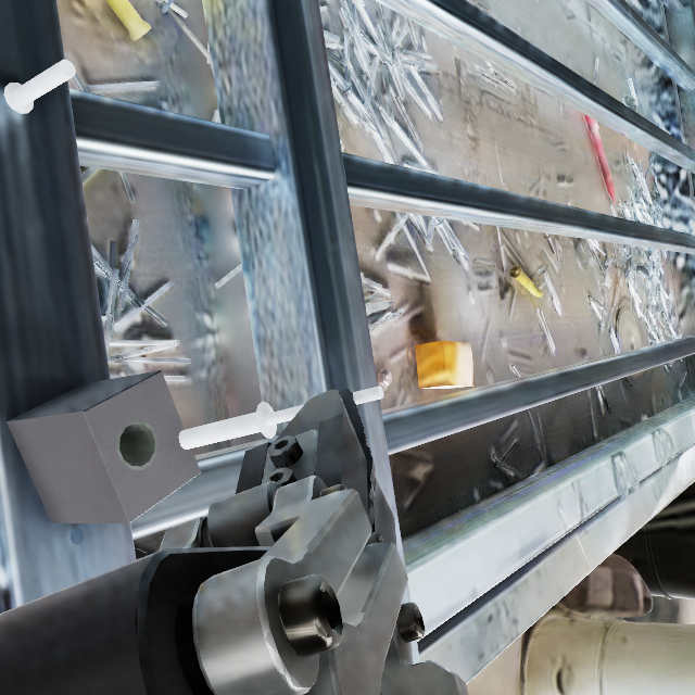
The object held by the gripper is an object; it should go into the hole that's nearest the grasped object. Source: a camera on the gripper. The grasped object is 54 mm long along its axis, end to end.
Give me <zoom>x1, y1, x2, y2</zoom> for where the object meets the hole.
<zoom>50, 330, 260, 540</zoom>
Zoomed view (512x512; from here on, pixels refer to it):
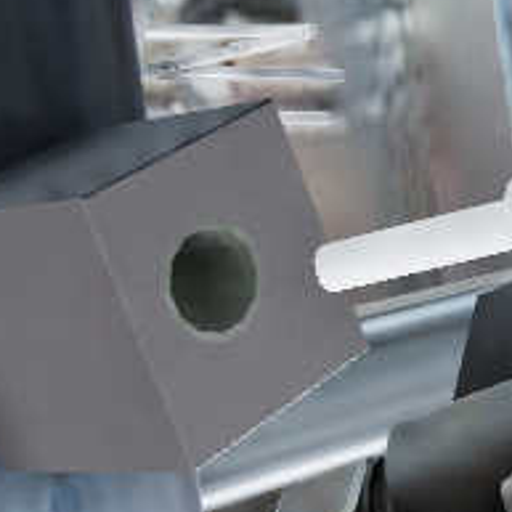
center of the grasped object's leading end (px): [329, 268]
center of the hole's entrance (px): [214, 279]
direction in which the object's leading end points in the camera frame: [-0.89, 0.25, 0.39]
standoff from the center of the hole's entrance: 13 mm
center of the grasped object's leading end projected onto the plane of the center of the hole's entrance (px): [246, 275]
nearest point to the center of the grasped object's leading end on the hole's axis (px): [297, 272]
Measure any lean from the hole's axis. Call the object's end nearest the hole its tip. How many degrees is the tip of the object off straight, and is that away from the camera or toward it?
12°, toward the camera
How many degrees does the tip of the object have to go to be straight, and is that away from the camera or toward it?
12°, away from the camera
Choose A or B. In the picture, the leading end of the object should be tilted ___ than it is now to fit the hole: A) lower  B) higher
B
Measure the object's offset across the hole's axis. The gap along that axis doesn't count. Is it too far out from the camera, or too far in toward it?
Too far out from the camera, 4 mm.
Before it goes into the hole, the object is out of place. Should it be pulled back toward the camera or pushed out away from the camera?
Pulled back
